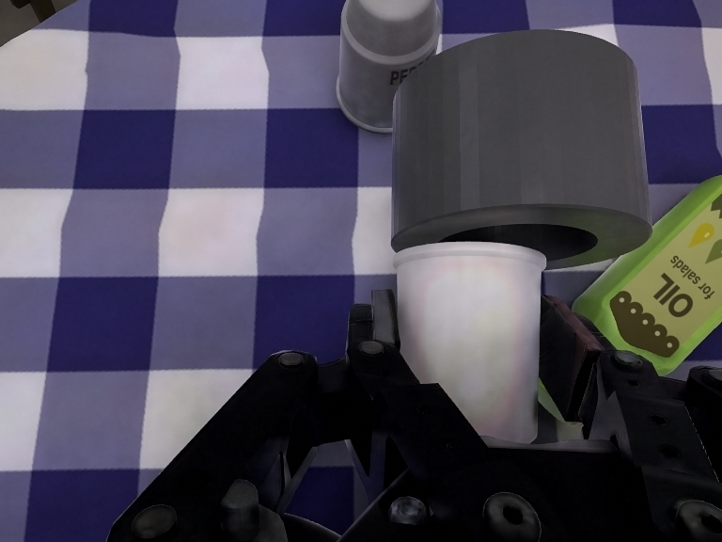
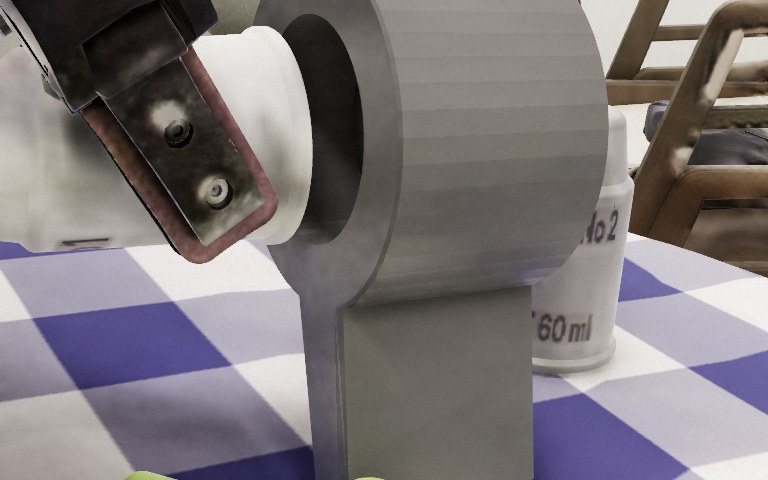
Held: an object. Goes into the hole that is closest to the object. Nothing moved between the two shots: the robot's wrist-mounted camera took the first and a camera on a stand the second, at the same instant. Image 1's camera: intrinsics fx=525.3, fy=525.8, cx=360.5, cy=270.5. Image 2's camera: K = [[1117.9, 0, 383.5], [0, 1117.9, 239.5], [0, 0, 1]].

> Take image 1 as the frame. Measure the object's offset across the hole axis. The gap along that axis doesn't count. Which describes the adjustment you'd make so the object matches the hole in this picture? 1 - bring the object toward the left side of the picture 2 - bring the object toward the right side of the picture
2

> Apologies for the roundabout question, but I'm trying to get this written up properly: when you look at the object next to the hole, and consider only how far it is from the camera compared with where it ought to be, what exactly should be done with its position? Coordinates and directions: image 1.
Move it closer to the camera

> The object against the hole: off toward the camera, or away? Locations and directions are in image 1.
away
